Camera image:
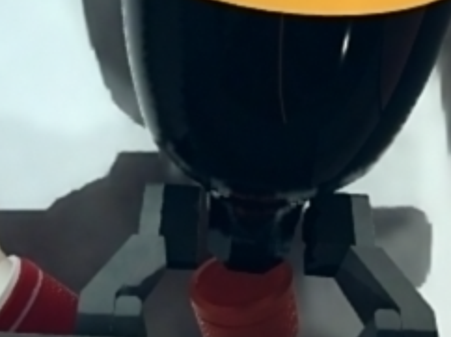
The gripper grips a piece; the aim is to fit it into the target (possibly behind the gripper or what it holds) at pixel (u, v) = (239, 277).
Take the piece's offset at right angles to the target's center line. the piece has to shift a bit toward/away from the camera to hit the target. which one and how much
toward, 7.9 mm
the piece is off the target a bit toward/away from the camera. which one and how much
away, 7.9 mm
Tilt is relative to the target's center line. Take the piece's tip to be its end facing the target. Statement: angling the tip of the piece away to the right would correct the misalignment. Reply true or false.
true
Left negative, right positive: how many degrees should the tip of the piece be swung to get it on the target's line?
12.9°
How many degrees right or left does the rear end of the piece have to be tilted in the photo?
12.9° left.
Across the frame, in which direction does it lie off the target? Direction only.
right
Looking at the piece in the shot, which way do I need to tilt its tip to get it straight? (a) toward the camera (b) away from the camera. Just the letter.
a
